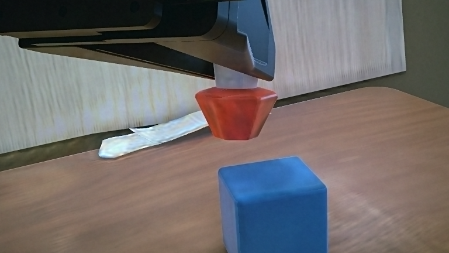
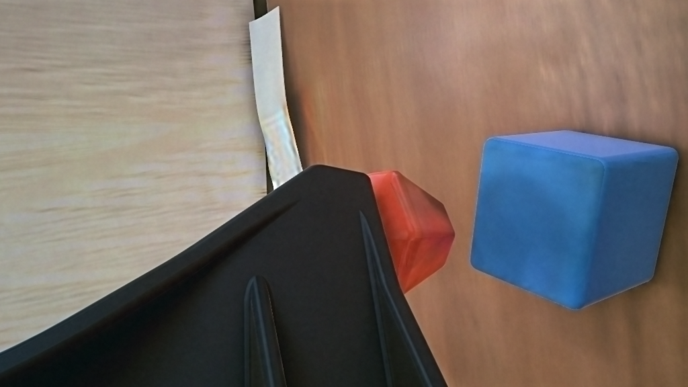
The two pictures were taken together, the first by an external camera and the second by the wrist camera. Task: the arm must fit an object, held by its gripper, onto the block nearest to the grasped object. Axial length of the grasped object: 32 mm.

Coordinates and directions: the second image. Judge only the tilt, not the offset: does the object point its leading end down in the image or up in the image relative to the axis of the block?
down
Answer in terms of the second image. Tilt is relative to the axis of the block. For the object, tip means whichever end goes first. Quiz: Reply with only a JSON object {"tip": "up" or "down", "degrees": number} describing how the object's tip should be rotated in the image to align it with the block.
{"tip": "up", "degrees": 10}
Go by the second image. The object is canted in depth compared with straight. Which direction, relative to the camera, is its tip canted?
Toward the camera
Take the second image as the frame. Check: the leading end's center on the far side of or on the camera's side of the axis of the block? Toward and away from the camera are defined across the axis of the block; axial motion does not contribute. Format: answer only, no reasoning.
far side
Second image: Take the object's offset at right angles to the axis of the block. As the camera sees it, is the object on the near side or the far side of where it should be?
the far side
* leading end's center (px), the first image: (236, 137)
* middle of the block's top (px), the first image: (270, 175)
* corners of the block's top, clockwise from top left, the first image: (216, 166), (299, 153), (328, 185), (235, 201)
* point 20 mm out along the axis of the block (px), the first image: (267, 119)
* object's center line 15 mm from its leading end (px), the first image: (236, 95)
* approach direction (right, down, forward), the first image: [0.07, 0.94, 0.34]
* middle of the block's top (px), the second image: (527, 220)
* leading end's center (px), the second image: (433, 234)
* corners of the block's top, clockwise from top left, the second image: (481, 134), (604, 161), (578, 315), (465, 267)
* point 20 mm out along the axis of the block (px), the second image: (461, 235)
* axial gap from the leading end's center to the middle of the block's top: 8.6 mm
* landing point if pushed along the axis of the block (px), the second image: (459, 229)
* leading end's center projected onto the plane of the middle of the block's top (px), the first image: (237, 159)
